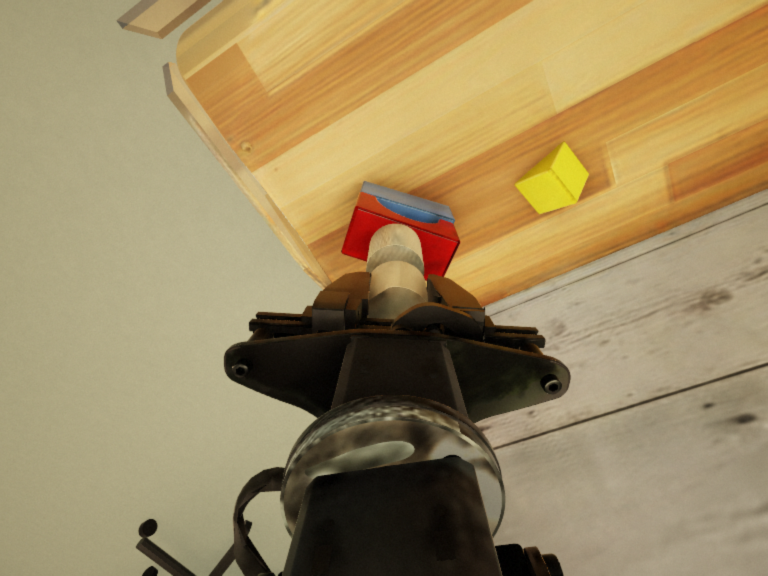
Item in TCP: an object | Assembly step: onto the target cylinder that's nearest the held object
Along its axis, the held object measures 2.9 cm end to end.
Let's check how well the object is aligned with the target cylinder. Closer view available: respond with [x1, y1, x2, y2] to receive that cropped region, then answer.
[320, 190, 450, 320]
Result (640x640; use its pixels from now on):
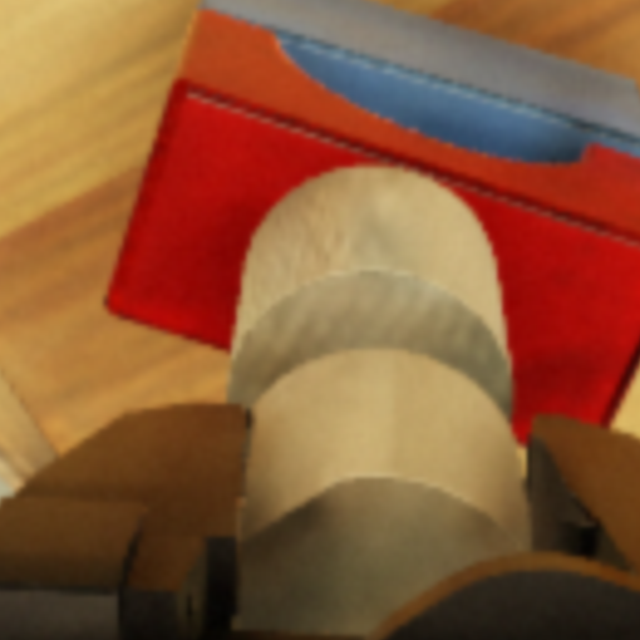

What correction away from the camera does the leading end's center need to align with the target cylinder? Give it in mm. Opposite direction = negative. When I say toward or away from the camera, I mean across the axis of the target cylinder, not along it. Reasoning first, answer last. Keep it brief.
Leading end at [374, 485], target cylinder at [369, 404]
Gap along the axis ≈ 7.3 mm
Pushed straight on, it lands at [374, 449]
Its miss has a component of 44.9 px away from the camera
Scale that way ≈ 9.01 px/mm
Offset = 44.9 / 9.01 = 5.0 mm
Answer: -5.0

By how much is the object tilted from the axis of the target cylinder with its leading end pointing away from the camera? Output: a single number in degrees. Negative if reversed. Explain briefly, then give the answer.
If it were straight, the object would be seen about 29° from end-on
It's seen about 24° from end-on
Its tail end leans 29 - 24 = 5° towards the camera, so its leading end points away from the camera
Answer: 5

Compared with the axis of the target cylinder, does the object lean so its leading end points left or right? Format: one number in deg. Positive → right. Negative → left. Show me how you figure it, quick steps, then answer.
Leading end at [374, 485]
20 mm back along its center line: [374, 581]
If it were straight, that would be at [375, 598]
The difference has a component of 1.1 px left
At about 11.61 px/mm, that's 1.1 / 11.61 = 0.1 mm
Its tail end leans asin(0.1 / 20) = 0° that way
Answer: 0
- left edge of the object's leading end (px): [227, 484]
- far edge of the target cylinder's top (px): [370, 529]
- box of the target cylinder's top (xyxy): [226, 270, 515, 527]
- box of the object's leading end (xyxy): [227, 347, 522, 614]
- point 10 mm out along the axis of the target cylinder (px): [369, 452]
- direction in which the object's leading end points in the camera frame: [0.03, -0.41, 0.91]
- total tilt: 5°
